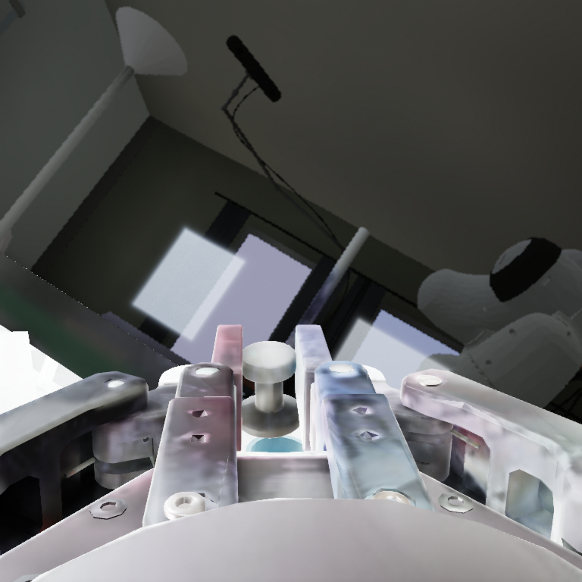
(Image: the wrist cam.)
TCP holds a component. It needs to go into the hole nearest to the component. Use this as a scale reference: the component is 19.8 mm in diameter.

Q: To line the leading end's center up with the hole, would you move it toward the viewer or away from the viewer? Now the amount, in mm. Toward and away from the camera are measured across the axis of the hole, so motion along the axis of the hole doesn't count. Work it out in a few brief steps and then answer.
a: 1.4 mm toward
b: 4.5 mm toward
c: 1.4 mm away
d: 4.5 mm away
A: Leading end at [269, 419], hole at [283, 457]
Gap along the axis ≈ 15.7 mm
Pushed straight in, it lands at [260, 461]
Its miss has a component of 9.3 px toward the viewer
Scale that way ≈ 2.05 px/mm
Offset = 9.3 / 2.05 = 4.5 mm
So: d
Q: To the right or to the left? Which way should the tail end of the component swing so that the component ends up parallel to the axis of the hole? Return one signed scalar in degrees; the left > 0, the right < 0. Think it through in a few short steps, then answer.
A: Leading end at [269, 419]
20 mm back along its center line: [268, 359]
If it were straight, that would be at [282, 360]
The difference has a component of 14.1 px to the left
At about 3.54 px/mm, that's 14.1 / 3.54 = 4.0 mm
Its tail end leans asin(4.0 / 20) = 12° that way, so its leading end points to the right
So: -12
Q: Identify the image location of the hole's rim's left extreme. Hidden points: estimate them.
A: [250, 449]
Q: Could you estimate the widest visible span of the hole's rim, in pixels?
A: 66
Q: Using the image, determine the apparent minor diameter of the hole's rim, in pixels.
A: 41
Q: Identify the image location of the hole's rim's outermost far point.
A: [287, 437]
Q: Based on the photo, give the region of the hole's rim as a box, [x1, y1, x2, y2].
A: [250, 436, 315, 480]
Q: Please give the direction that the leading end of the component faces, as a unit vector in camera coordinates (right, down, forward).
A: [0.01, 0.92, 0.39]
